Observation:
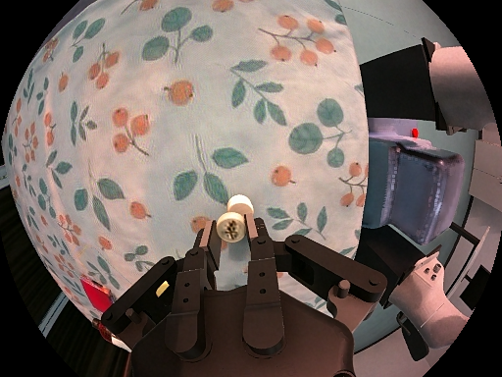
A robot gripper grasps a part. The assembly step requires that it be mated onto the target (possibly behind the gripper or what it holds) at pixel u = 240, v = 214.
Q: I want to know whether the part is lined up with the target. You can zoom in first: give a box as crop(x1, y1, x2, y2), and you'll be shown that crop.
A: crop(200, 170, 300, 270)
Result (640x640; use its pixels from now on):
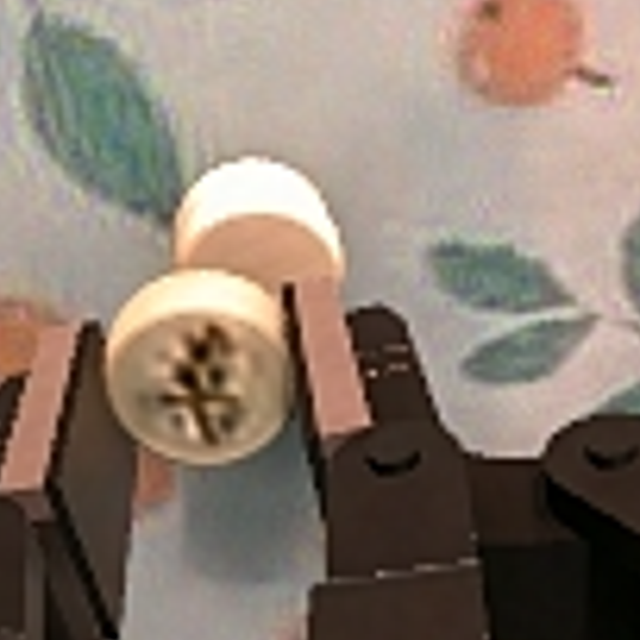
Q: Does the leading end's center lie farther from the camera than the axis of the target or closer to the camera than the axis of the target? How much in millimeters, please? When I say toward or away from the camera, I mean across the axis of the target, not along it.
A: 1 mm farther
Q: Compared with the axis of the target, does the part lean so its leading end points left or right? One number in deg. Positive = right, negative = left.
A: 0
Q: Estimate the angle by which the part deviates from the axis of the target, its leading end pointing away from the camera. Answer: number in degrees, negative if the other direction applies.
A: 2
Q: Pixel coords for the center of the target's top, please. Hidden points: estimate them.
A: x=259, y=283
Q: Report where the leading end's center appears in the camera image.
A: x=204, y=350
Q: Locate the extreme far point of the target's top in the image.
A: x=259, y=355
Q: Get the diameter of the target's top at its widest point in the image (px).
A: 167
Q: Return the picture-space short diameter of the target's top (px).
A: 147
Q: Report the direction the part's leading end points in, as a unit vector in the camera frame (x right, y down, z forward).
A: [-0.08, -0.29, 0.95]
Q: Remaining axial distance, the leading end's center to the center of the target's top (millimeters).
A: 16 mm
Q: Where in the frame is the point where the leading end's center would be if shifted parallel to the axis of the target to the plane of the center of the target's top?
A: x=205, y=292
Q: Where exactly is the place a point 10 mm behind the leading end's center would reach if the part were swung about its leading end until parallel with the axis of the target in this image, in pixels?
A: x=203, y=392
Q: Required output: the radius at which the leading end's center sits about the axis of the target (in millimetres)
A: 8
